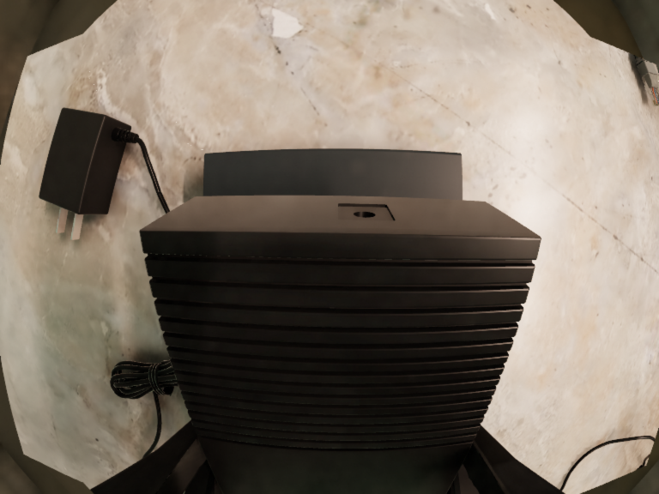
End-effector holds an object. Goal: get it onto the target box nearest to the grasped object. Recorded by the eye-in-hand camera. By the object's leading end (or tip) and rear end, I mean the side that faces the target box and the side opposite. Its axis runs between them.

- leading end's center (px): (335, 416)
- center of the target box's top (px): (331, 354)
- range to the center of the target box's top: 13.4 cm
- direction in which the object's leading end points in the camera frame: [0.03, -0.36, 0.93]
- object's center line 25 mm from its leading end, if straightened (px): (335, 467)
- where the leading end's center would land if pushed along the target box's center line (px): (335, 376)
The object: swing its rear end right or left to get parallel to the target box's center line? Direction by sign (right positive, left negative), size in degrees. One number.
0
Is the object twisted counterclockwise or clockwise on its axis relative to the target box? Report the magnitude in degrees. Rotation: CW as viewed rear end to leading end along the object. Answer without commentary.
clockwise, 1 degree
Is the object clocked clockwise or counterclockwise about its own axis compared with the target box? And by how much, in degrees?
clockwise, 1 degree
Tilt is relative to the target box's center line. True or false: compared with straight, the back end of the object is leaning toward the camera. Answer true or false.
false
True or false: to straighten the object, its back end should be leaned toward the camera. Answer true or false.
true
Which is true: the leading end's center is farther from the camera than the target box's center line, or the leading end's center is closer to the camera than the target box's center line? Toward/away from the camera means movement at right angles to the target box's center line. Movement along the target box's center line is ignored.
farther
